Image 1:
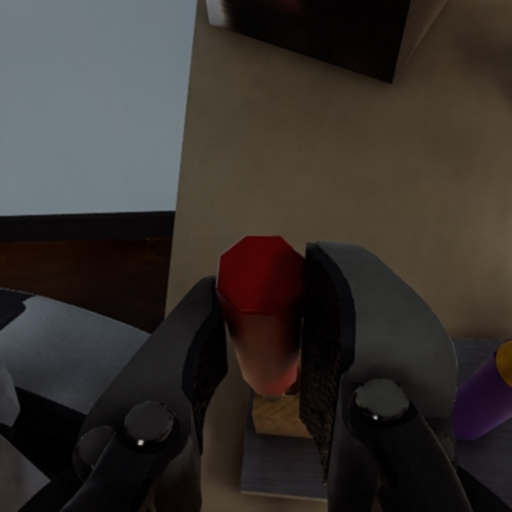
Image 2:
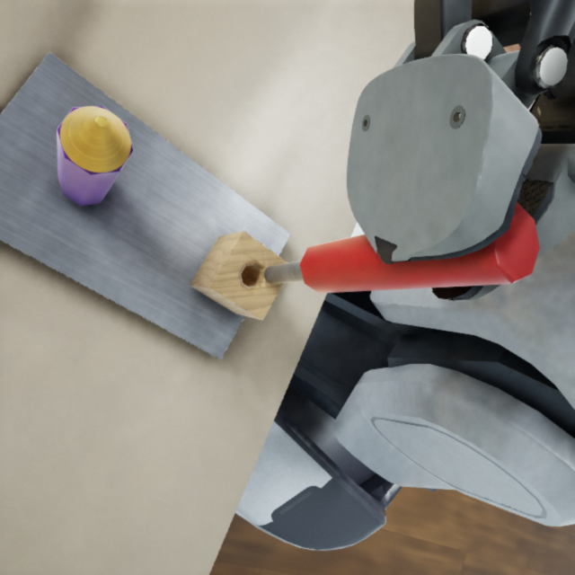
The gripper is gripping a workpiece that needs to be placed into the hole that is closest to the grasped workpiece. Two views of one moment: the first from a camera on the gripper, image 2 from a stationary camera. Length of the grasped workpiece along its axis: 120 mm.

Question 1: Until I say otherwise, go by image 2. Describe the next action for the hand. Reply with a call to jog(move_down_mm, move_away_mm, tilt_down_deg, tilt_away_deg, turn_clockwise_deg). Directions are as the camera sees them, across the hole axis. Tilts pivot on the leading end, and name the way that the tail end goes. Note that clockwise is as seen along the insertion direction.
jog(0.8, -8.9, 4, -2, 0)
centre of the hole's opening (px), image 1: (290, 382)
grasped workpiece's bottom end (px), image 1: (272, 392)
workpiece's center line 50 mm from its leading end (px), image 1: (269, 361)
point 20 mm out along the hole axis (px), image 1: (291, 366)
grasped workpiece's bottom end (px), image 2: (271, 275)
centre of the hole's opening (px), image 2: (253, 276)
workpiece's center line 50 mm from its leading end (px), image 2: (335, 266)
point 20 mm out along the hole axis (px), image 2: (272, 276)
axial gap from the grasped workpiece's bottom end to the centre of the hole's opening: 1 mm
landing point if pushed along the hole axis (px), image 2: (271, 274)
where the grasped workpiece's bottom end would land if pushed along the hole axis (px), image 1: (272, 392)

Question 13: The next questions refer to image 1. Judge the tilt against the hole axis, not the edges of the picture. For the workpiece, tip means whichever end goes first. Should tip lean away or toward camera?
toward

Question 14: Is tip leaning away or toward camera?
away

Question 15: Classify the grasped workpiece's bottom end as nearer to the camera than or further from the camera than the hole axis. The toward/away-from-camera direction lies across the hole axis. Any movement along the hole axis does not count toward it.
nearer

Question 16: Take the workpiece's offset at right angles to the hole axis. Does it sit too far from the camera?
No.
